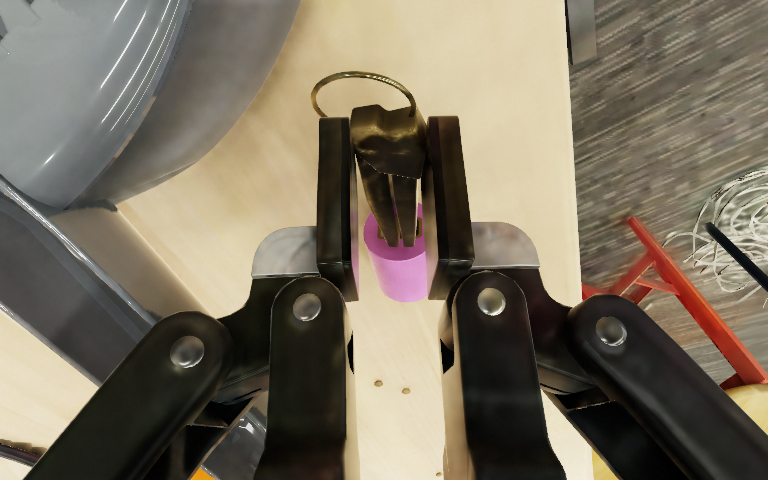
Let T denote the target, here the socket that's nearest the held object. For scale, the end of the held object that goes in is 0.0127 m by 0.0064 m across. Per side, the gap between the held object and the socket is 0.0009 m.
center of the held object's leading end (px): [401, 240]
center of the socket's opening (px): [399, 228]
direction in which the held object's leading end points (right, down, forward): [0.11, 0.42, 0.90]
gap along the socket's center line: 3.0 mm
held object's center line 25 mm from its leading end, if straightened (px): [394, 198]
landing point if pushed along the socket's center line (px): [401, 245]
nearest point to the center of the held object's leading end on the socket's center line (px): [399, 224]
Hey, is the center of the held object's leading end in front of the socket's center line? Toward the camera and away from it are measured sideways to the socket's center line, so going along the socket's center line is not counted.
yes
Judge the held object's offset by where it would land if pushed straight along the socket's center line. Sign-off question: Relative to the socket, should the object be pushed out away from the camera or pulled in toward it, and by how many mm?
Out away from the camera, 7.4 mm
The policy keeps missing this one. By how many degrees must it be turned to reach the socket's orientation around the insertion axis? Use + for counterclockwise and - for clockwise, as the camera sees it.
7°
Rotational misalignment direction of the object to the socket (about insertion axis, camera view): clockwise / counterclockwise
clockwise
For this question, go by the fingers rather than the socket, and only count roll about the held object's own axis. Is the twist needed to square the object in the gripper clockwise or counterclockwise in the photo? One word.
counterclockwise
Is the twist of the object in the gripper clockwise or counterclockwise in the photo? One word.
clockwise
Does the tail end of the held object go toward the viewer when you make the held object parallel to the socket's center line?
no
